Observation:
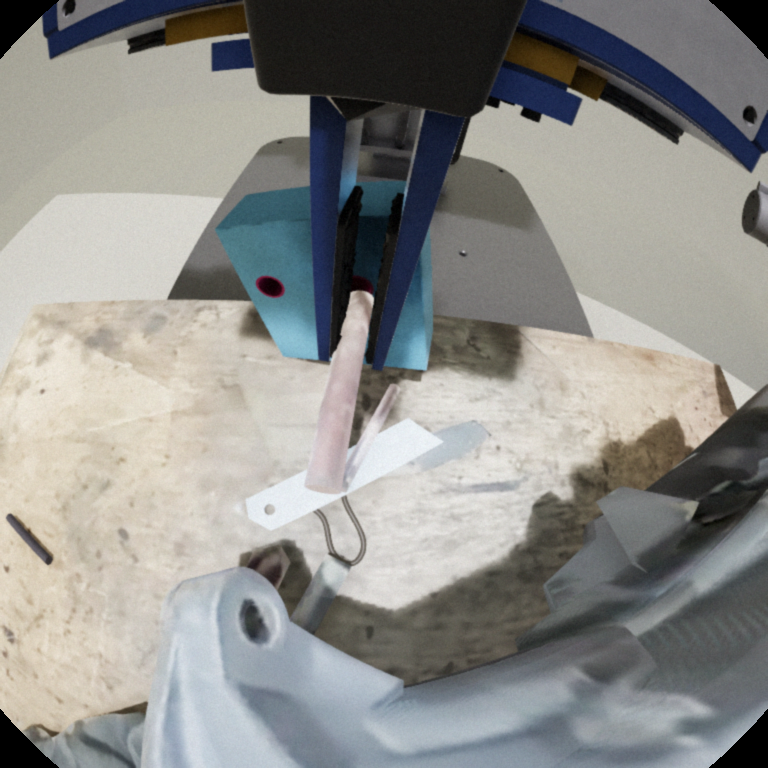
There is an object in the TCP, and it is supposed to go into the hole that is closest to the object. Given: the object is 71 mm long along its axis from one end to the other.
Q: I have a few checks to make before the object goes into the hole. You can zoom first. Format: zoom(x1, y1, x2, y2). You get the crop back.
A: zoom(290, 260, 430, 400)
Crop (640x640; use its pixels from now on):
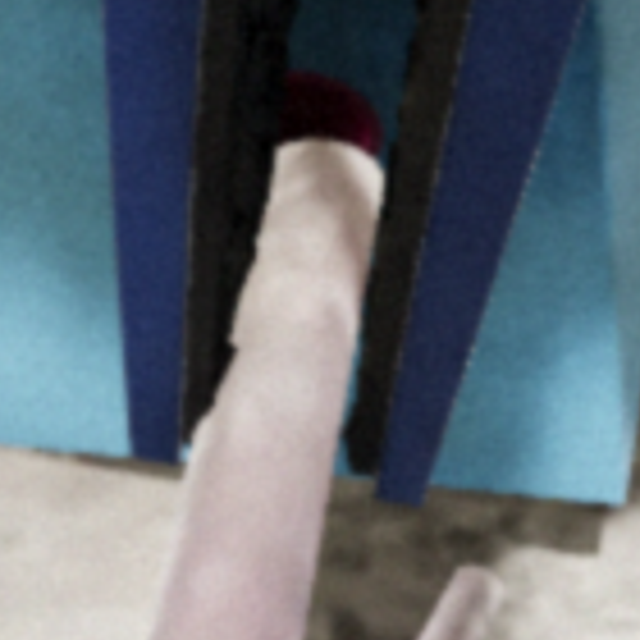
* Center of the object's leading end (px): [321, 179]
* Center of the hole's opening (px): [303, 126]
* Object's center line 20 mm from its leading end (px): [280, 369]
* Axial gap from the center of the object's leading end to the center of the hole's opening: 5 mm
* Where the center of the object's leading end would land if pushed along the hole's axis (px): [337, 135]
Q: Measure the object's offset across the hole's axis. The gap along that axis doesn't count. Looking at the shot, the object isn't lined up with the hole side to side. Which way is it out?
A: Right
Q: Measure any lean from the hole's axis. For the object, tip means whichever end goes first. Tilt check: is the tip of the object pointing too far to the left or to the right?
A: left
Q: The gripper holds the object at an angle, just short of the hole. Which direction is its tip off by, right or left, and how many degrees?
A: Left, 5 degrees
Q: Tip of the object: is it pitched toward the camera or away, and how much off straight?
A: Away, 2°
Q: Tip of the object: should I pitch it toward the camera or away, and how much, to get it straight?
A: Toward, 2°
